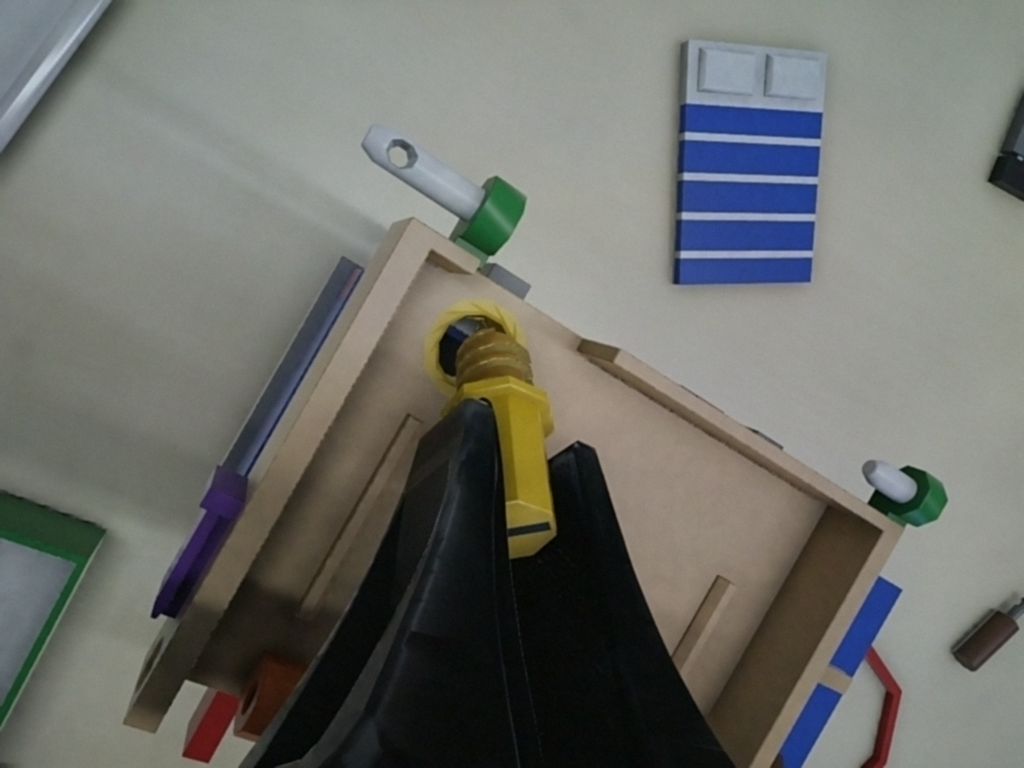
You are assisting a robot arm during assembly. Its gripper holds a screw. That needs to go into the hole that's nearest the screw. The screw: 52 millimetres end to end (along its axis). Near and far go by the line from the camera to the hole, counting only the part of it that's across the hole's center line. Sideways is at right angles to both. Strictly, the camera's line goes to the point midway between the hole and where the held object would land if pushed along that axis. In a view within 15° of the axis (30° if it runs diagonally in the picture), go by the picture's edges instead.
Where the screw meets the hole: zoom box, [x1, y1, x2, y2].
[400, 290, 600, 490]
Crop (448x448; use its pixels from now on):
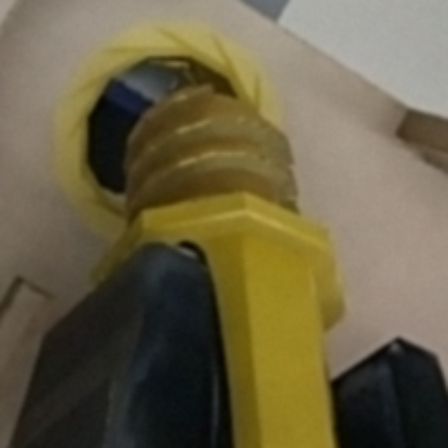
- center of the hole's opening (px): x=170, y=140
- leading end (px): x=207, y=141
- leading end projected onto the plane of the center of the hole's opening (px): x=183, y=130
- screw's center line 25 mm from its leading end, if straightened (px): x=280, y=175
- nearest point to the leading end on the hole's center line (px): x=193, y=152

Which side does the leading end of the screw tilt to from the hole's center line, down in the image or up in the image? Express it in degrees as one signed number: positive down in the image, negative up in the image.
-35

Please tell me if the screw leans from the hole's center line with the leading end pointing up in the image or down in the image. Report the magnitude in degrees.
up, 35°

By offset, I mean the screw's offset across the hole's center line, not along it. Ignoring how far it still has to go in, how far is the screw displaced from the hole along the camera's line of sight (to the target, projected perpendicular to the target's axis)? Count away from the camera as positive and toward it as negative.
+0.9 mm

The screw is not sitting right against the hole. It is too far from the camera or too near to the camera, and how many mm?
Too far from the camera, by 0.9 mm.
